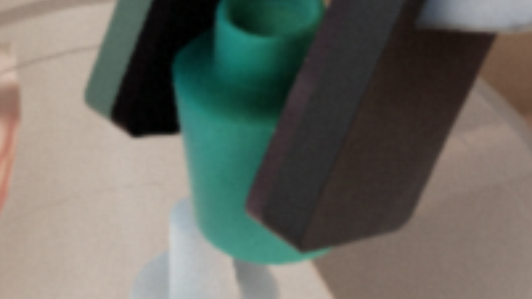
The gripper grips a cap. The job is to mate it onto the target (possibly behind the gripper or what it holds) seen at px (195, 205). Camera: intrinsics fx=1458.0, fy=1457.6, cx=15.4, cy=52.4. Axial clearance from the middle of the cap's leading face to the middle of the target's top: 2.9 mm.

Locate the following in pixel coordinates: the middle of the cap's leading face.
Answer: x=277, y=206
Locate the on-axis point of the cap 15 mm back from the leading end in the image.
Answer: x=273, y=103
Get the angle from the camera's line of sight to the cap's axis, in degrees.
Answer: 43
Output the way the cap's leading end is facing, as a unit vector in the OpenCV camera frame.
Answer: [0.14, 0.76, 0.64]
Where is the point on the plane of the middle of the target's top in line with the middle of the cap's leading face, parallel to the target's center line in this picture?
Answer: x=278, y=224
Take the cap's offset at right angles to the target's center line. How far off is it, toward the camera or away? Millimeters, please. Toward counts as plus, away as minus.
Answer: +3.4 mm
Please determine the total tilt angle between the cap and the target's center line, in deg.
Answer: 0
